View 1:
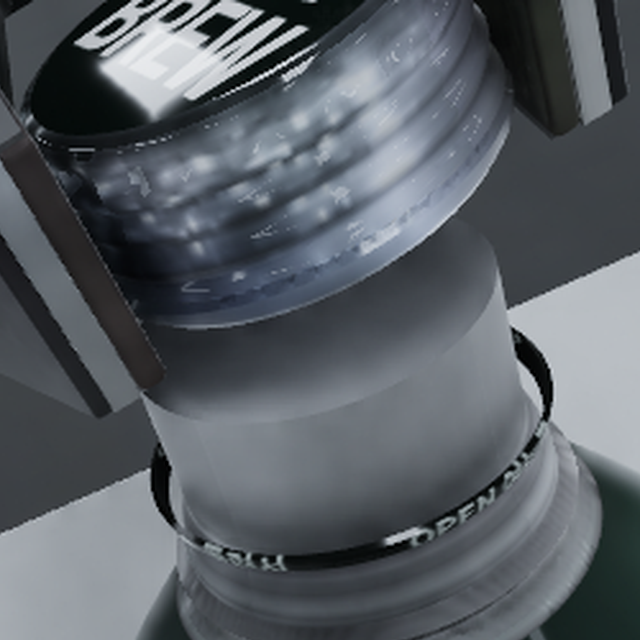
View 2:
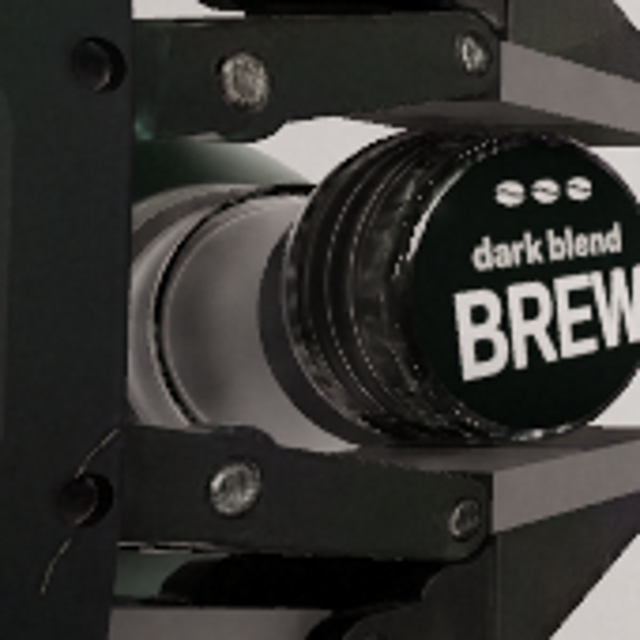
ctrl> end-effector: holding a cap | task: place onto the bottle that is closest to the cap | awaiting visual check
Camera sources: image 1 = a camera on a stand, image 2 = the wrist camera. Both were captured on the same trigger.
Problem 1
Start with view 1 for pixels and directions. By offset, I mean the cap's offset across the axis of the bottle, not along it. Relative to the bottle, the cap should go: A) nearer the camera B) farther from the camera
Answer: A
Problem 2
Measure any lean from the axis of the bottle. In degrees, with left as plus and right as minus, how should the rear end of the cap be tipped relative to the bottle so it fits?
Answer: -8°
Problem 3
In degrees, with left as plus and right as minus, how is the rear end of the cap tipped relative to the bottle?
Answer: +8°
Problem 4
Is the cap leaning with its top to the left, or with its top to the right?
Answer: Top to the left
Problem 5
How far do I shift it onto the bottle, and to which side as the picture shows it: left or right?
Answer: 2 mm to the left
